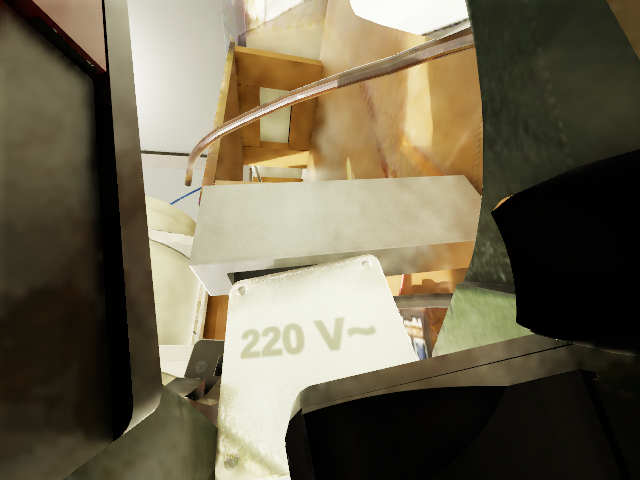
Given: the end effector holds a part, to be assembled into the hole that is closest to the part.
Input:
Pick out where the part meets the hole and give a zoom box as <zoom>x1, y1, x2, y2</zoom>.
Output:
<zoom>190, 160, 460, 430</zoom>
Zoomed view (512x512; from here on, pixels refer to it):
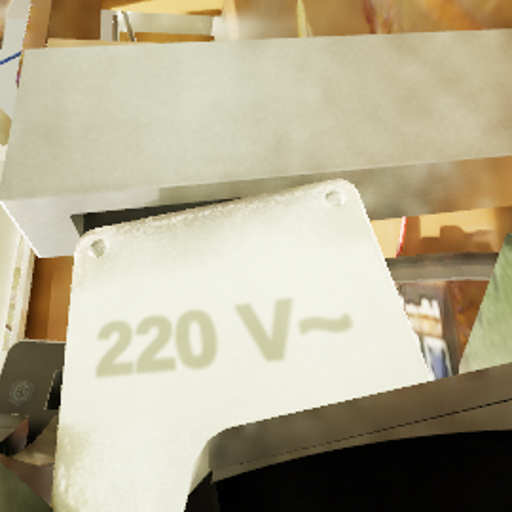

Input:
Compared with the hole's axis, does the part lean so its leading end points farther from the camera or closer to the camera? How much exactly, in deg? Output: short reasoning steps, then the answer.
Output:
If it were straight, the part would be seen about 62° from end-on
It's seen about 58° from end-on
Its rear end leans 62 - 58 = 4° closer to the camera, so its leading end points farther from the camera
So: 4 degrees farther

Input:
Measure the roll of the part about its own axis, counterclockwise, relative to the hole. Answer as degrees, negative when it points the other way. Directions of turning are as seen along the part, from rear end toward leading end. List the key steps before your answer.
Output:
Across its leading end, its midline runs from (91, 242) to (344, 189)
Matched to the hole, that would run from (83, 229) to (341, 204)
So it's rolled about 11° counterclockwise
So: 11

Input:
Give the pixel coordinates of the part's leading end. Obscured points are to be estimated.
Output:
(218, 216)

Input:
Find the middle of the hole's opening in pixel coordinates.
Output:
(219, 214)

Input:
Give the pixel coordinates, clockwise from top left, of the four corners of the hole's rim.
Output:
(68, 214), (357, 186), (342, 214), (82, 242)

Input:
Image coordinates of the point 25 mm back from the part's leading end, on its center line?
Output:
(229, 296)

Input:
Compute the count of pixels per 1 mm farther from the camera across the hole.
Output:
1.6

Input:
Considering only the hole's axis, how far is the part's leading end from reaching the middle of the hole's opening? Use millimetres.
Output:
1.4 mm

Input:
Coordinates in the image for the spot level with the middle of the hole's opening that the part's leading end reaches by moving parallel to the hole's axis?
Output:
(217, 212)

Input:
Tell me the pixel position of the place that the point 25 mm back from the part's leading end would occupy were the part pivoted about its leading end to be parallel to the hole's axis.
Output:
(229, 299)
